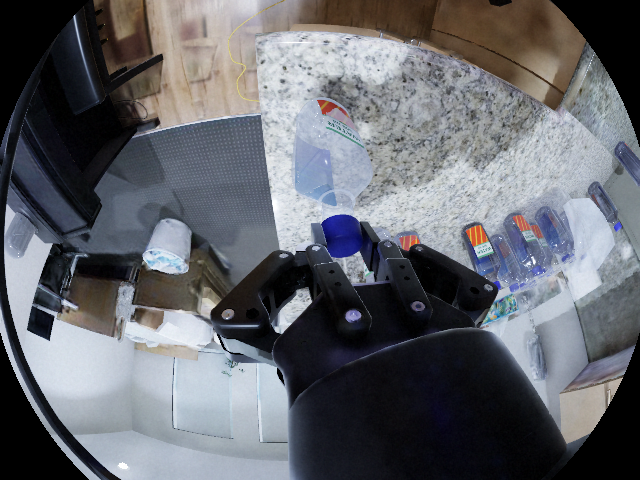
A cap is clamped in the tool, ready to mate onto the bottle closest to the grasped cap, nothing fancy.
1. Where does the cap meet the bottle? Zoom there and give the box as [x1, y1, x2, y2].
[280, 180, 380, 280]
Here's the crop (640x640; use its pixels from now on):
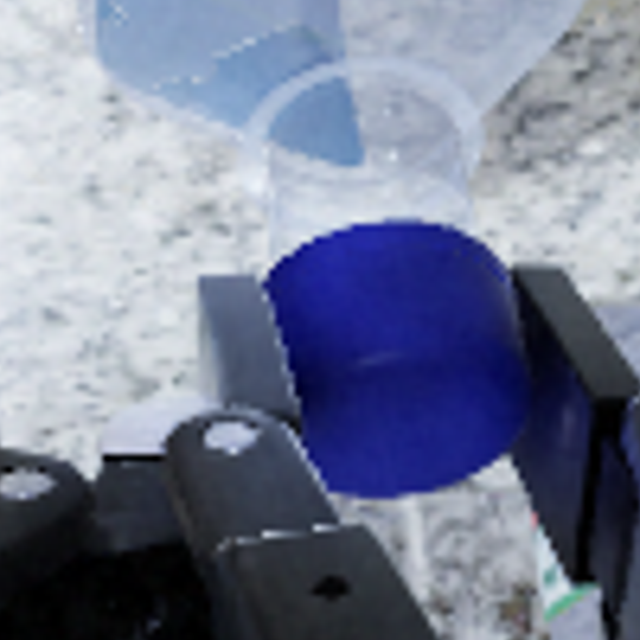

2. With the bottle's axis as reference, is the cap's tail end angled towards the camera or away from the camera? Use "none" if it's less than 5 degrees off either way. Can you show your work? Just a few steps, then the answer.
Leading end at (380, 307)
10 mm back along its center line: (392, 375)
If it were straight, that would be at (391, 378)
The difference has a component of 3.1 px towards the camera
At about 4.84 px/mm, that's 3.1 / 4.84 = 0.6 mm
Its tail end leans asin(0.6 / 10) = 3° that way, so its leading end points away from the camera
Answer: none

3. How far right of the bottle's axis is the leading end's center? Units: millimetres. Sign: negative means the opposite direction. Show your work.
Leading end at (380, 307), bottle at (372, 241)
Gap along the axis ≈ 8.2 mm
Pushed straight on, it lands at (372, 252)
Its miss has a component of 1.7 px left
Scale that way ≈ 8.36 px/mm
Offset = 1.7 / 8.36 = 0.2 mm
Answer: -0.2

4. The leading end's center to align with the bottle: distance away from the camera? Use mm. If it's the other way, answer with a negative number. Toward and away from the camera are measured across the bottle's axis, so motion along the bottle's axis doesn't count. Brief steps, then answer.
Leading end at (380, 307), bottle at (372, 241)
Gap along the axis ≈ 8.2 mm
Pushed straight on, it lands at (372, 252)
Its miss has a component of 10.2 px away from the camera
Scale that way ≈ 5.17 px/mm
Offset = 10.2 / 5.17 = 2.0 mm
Answer: -2.0

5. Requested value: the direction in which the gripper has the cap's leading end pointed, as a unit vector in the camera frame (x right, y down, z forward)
[-0.08, -0.79, 0.60]

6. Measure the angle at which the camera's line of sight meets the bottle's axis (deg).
52 degrees

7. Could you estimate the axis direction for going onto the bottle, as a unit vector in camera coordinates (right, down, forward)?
[-0.07, -0.83, 0.55]
